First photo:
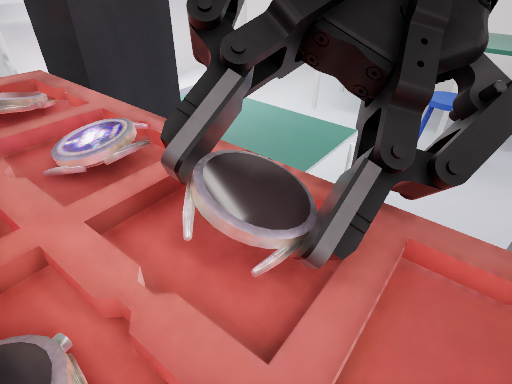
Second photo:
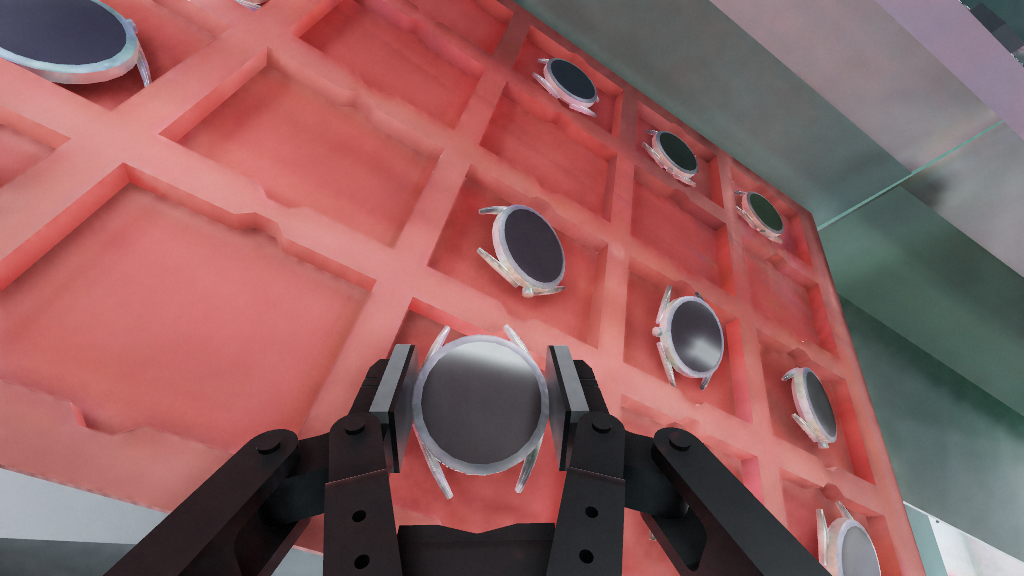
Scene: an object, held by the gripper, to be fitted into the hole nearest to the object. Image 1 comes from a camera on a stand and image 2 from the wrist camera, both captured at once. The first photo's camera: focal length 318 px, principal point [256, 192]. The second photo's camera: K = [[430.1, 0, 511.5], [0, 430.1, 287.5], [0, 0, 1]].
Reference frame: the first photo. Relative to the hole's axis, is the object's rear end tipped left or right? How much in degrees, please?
Right, 20°
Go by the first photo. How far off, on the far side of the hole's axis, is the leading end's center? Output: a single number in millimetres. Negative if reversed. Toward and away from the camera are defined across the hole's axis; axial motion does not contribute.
-6.4
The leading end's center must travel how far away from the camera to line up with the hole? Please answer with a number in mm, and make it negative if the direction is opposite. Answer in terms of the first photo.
6.4
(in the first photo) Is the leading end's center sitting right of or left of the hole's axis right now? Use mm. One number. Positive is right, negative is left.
7.7
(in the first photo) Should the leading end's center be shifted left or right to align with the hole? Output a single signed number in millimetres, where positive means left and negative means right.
7.7
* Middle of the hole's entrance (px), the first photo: [228, 222]
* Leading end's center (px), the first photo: [248, 208]
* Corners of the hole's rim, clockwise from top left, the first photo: [71, 227], [215, 151], [374, 217], [257, 380]
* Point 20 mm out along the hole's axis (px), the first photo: [227, 181]
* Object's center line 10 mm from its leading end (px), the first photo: [258, 187]
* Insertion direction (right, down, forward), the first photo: [-0.02, 0.81, 0.58]
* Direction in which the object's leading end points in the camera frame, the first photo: [-0.36, 0.74, 0.58]
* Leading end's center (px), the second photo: [479, 405]
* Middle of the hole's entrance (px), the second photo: [490, 422]
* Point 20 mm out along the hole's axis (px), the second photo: [514, 409]
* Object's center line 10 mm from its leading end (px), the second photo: [482, 399]
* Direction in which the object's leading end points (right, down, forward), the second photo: [-0.15, 0.42, 0.89]
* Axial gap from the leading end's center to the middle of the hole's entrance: 12.2 mm
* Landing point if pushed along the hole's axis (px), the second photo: [466, 413]
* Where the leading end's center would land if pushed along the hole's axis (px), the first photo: [248, 232]
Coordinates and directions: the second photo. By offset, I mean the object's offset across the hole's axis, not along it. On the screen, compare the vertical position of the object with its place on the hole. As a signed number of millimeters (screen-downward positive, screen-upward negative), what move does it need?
+7.1 mm
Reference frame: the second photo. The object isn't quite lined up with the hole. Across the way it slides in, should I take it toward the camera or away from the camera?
away
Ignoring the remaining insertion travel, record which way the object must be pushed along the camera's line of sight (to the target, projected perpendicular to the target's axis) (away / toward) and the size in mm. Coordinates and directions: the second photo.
Away, 7.0 mm
